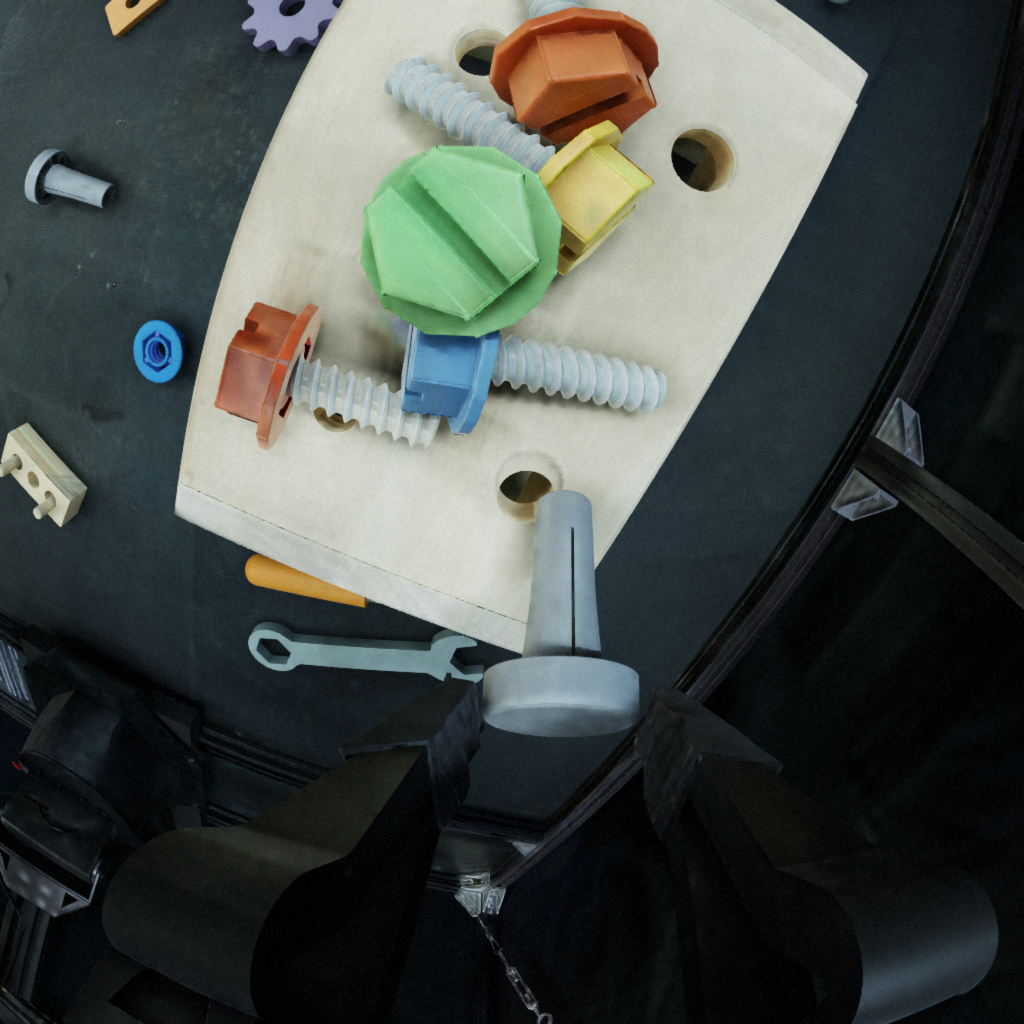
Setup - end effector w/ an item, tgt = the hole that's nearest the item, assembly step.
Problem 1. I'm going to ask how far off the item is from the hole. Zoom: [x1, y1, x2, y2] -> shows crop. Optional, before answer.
[380, 430, 700, 750]
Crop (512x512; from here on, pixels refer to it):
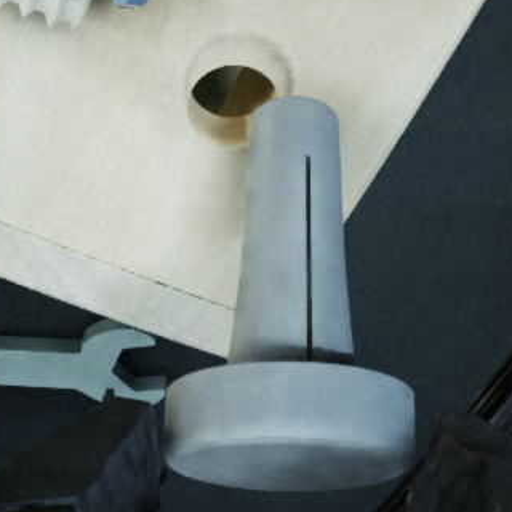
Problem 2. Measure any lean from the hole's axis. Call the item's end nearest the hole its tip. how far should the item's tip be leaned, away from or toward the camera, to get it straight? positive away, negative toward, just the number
+26°
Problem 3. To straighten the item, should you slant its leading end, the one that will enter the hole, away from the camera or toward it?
away
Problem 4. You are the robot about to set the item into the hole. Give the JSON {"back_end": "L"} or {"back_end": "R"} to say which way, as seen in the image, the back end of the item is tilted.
{"back_end": "L"}
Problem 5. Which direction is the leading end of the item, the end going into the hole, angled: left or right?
right
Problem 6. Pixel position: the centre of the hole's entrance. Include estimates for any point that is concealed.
[233, 107]
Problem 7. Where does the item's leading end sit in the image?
[294, 121]
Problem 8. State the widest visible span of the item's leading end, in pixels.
89 px
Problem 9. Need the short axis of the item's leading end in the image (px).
52 px
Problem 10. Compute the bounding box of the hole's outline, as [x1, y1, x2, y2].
[187, 65, 280, 148]
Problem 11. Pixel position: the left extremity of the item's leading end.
[250, 122]
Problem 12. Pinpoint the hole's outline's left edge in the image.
[188, 114]
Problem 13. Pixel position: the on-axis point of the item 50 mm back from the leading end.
[289, 434]
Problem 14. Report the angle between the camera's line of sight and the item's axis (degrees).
54°
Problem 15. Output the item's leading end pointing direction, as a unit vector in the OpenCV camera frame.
[0.06, -0.82, 0.57]
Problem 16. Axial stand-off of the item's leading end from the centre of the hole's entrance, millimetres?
7.0 mm
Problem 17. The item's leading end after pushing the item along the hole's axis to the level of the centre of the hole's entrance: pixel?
[290, 102]
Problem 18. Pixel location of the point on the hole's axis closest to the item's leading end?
[235, 127]
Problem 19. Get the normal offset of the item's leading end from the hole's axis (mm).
9.4 mm
